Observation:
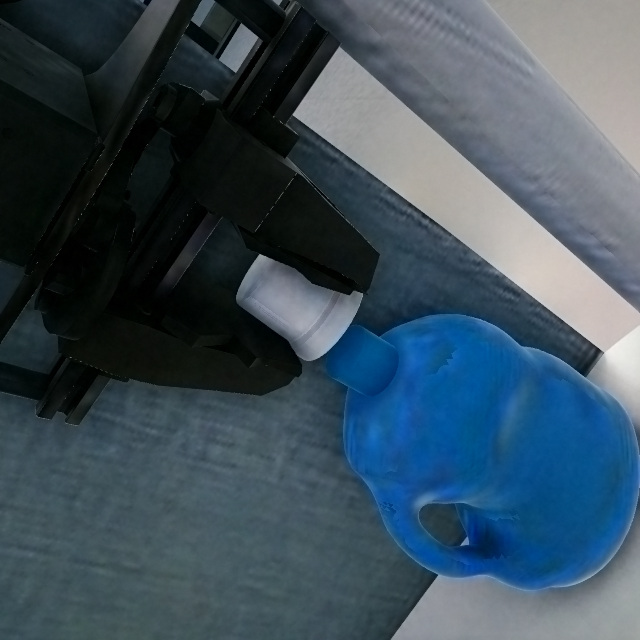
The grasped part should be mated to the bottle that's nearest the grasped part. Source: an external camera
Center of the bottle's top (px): (344, 350)
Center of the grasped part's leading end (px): (332, 319)
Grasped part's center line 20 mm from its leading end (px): (269, 276)
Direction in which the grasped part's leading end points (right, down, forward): [0.79, 0.53, 0.32]
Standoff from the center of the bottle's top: 7 mm
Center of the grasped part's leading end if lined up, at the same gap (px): (324, 339)
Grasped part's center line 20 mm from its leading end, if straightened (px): (270, 281)
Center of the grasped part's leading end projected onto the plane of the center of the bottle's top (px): (351, 330)
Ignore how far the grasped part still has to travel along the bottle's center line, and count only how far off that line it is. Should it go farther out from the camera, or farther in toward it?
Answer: Farther in toward the camera, 2 mm.
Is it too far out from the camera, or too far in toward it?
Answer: Too far out from the camera, 2 mm.
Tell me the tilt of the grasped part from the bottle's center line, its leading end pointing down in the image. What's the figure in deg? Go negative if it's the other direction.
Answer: 3
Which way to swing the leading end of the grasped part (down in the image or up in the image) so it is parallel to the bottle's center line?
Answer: Up
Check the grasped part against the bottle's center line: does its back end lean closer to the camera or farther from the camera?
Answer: Farther
